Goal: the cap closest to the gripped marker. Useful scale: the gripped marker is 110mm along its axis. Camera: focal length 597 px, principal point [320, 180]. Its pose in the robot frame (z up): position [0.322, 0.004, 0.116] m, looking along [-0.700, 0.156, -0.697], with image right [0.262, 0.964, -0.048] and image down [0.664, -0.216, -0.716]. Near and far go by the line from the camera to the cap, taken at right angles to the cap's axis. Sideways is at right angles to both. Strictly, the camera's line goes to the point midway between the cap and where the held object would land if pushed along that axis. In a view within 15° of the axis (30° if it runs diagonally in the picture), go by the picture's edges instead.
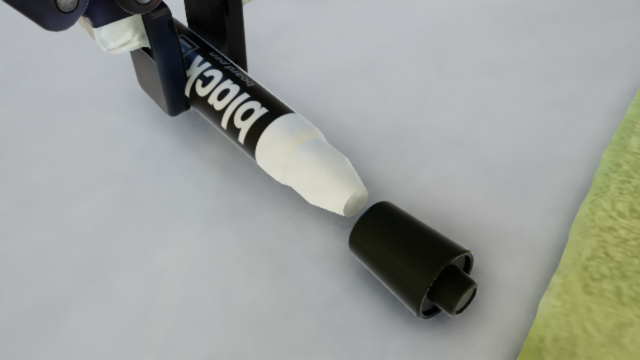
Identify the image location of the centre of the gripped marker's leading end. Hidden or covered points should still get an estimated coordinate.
[355, 203]
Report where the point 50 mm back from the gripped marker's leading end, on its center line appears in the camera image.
[235, 103]
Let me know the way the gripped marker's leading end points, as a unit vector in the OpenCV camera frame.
[0.64, 0.54, -0.54]
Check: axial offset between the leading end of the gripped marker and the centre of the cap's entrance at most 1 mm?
no
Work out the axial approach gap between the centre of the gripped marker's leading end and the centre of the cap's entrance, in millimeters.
5.7 mm
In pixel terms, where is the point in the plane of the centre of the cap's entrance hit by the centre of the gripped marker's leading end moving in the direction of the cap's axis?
[372, 215]
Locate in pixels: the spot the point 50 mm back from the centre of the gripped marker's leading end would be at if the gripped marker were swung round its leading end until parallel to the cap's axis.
[233, 110]
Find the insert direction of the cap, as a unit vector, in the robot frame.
[0.90, 0.44, 0.00]
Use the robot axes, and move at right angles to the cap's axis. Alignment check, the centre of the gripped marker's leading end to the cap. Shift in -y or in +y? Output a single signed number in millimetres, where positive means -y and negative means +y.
0.2
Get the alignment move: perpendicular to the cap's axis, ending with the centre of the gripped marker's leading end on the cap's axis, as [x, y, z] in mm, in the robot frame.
[0.1, -0.2, -4.1]
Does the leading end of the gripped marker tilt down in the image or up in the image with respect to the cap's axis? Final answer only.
down
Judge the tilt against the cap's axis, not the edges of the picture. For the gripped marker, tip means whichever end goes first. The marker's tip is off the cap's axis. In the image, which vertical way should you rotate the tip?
Up
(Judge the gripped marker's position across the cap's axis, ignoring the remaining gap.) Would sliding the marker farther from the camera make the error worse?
No
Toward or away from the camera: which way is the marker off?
Toward the camera
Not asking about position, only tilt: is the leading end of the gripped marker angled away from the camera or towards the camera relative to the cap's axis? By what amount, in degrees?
away, 1.3 degrees
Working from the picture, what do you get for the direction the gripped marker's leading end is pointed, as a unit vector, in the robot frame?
[0.91, 0.42, -0.04]
